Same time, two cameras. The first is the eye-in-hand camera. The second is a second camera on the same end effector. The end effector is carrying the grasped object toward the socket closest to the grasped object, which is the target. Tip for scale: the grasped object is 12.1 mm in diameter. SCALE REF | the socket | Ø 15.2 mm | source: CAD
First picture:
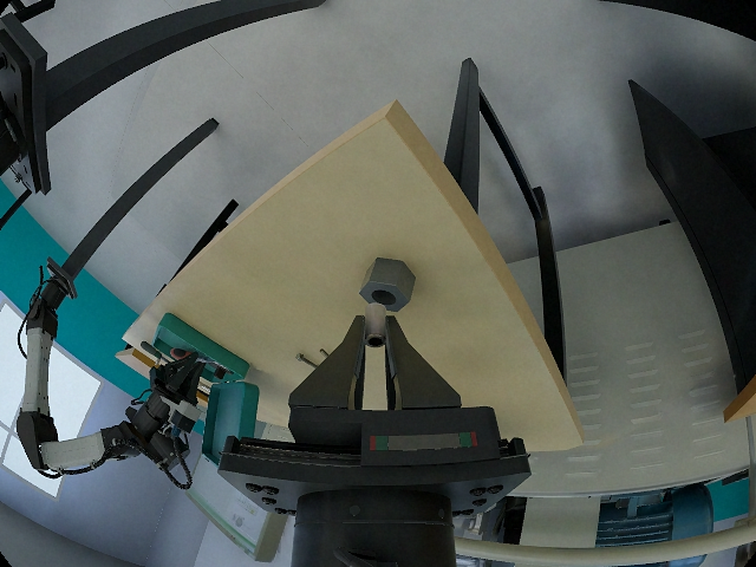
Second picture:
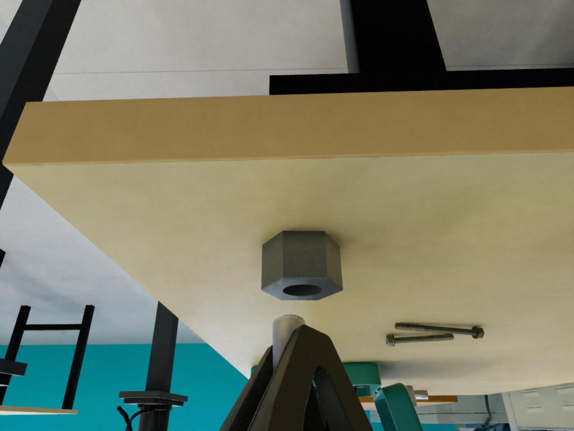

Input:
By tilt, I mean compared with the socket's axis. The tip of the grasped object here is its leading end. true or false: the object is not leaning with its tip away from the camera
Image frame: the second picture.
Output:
false
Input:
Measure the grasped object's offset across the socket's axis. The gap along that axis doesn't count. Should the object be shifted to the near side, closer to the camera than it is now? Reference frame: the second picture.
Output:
No
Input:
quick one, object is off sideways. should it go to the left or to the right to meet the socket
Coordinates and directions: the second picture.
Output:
to the right
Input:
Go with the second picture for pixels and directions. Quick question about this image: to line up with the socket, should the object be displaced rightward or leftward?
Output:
It should be displaced rightward.
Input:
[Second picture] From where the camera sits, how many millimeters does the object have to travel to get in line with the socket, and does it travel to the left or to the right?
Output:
5.4 mm, to the right
